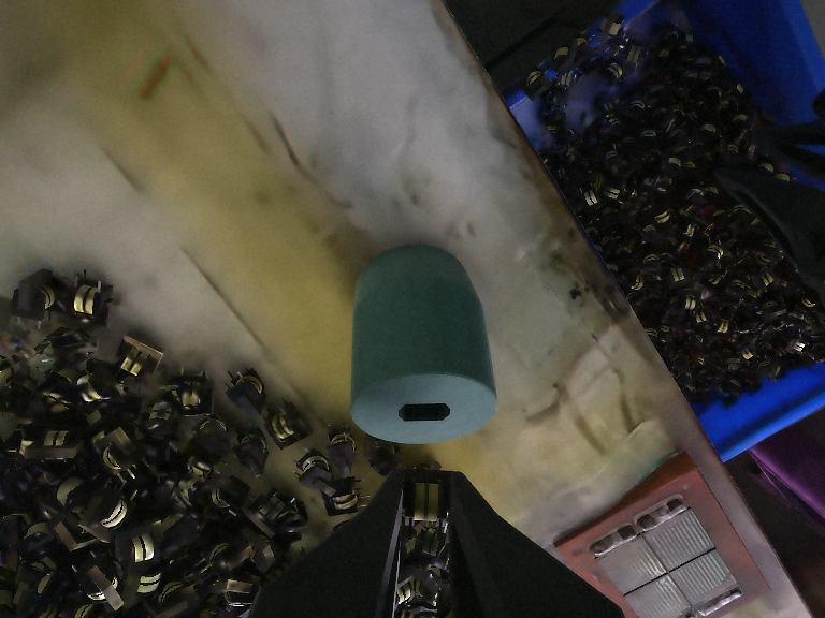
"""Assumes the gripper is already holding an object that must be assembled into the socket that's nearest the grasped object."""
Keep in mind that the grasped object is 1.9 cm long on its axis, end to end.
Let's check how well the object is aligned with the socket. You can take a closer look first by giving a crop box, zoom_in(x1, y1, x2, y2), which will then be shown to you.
zoom_in(300, 340, 500, 540)
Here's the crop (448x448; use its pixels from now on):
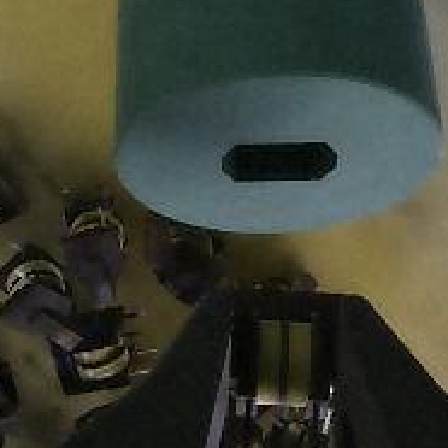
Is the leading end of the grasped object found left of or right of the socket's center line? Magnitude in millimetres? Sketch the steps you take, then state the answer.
Leading end at [285, 294], socket at [279, 162]
Gap along the axis ≈ 16.5 mm
Pushed straight in, it lands at [278, 181]
Its miss has a component of 2.4 px left
Scale that way ≈ 7.26 px/mm
Offset = 2.4 / 7.26 = 0.3 mm
Answer: Left, 0.3 mm
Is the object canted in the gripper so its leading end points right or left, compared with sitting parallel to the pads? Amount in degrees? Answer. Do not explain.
0 deg
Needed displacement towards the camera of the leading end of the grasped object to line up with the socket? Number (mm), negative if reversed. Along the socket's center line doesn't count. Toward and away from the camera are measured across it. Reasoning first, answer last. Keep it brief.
Leading end at [285, 294], socket at [279, 162]
Gap along the axis ≈ 16.5 mm
Pushed straight in, it lands at [278, 181]
Its miss has a component of 18.6 px farther from the camera
Scale that way ≈ 3.41 px/mm
Offset = 18.6 / 3.41 = 5.5 mm
Answer: 5.5
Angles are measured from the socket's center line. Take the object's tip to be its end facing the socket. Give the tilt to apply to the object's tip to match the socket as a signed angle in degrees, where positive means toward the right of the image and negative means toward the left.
-5°
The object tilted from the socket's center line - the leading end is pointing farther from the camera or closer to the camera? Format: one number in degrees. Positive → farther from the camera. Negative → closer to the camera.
-4
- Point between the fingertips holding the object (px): [283, 330]
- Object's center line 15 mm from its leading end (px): [281, 413]
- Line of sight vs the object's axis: 72 deg
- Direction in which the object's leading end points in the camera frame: [0.05, -0.83, 0.56]
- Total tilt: 7 deg
